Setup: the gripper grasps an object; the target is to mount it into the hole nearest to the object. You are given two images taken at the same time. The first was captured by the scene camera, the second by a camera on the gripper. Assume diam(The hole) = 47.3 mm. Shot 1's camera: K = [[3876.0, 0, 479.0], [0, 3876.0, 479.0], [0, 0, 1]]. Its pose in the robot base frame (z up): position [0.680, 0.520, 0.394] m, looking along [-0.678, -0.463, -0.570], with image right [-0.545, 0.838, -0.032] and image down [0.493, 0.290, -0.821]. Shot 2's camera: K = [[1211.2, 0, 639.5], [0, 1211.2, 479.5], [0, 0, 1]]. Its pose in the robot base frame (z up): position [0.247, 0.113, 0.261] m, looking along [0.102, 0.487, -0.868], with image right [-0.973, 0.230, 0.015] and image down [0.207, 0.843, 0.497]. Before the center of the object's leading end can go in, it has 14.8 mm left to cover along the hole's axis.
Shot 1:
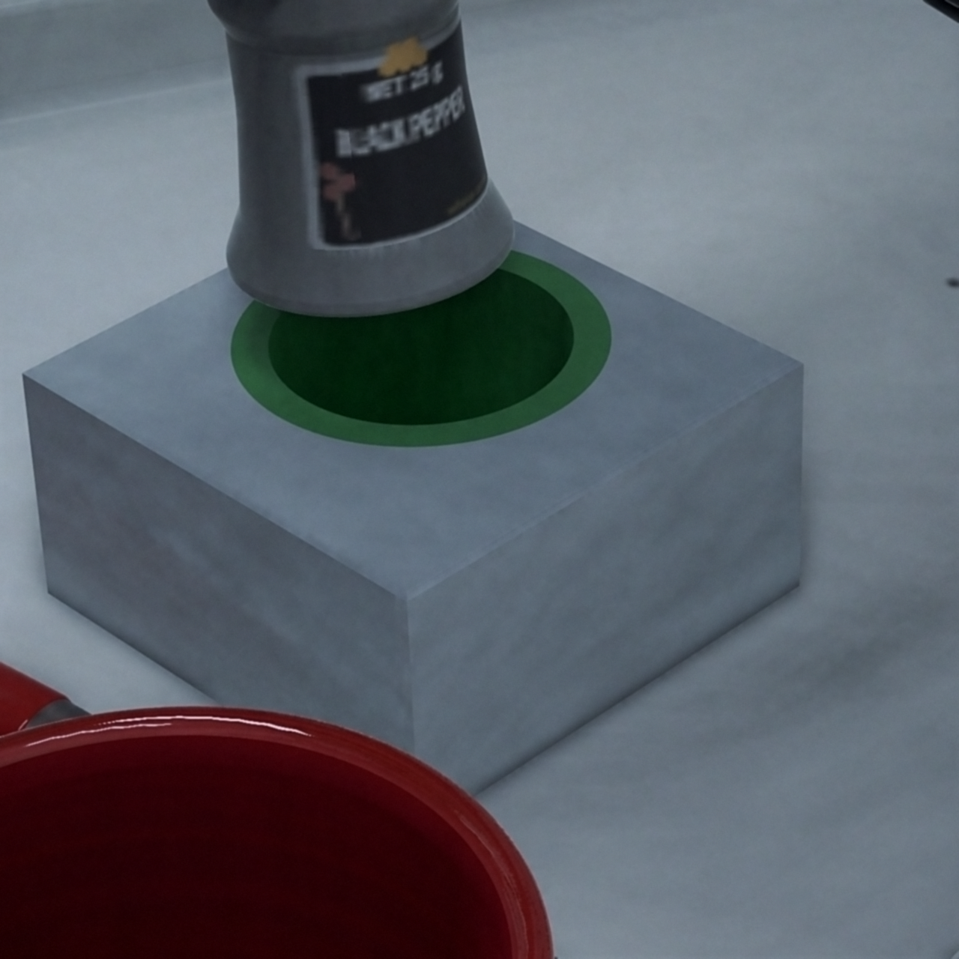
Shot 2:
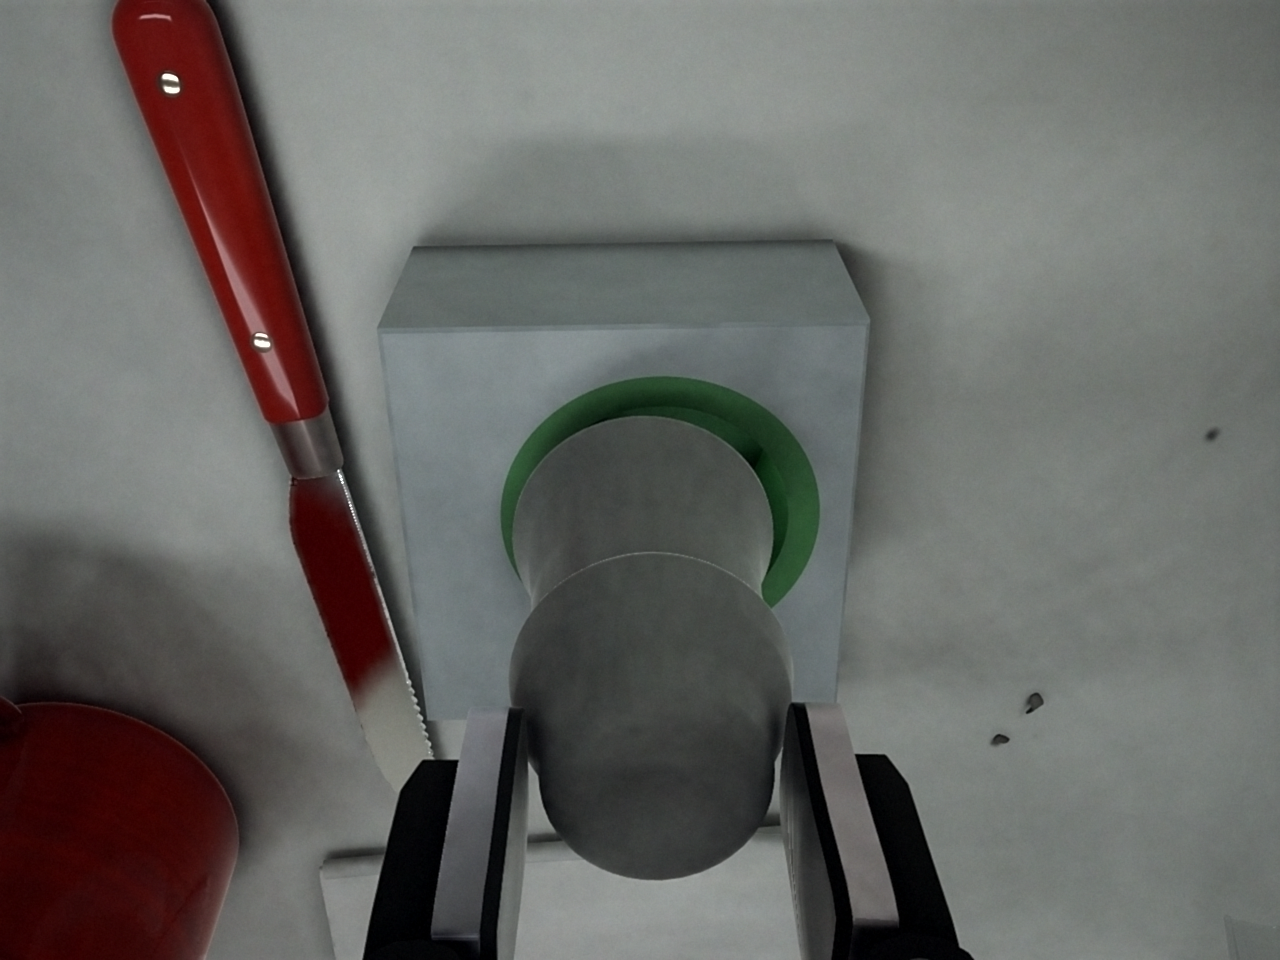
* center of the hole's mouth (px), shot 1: (421, 339)
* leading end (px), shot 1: (371, 251)
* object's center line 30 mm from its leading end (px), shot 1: (349, 72)
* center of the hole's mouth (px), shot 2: (660, 521)
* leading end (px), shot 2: (642, 534)
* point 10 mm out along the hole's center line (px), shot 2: (662, 551)
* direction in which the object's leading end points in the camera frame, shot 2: [-0.02, -0.40, 0.91]
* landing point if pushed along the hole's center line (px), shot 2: (641, 491)
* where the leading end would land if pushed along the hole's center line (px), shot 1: (375, 332)
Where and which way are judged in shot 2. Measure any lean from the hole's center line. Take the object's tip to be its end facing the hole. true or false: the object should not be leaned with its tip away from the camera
true
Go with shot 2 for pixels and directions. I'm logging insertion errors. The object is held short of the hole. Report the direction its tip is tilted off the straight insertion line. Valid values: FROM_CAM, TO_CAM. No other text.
FROM_CAM
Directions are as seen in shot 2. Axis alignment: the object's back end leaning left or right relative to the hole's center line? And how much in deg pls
right, 1°
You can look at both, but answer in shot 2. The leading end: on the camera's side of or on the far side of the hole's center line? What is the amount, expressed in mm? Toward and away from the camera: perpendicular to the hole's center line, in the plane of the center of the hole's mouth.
camera's side, 6.7 mm
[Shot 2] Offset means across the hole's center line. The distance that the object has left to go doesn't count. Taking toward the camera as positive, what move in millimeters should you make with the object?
-6.7 mm
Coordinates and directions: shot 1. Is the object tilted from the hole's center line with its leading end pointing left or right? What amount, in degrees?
right, 4°
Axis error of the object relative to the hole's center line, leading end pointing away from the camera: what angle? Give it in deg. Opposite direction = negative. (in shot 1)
-5
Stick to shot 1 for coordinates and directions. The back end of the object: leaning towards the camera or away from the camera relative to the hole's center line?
away
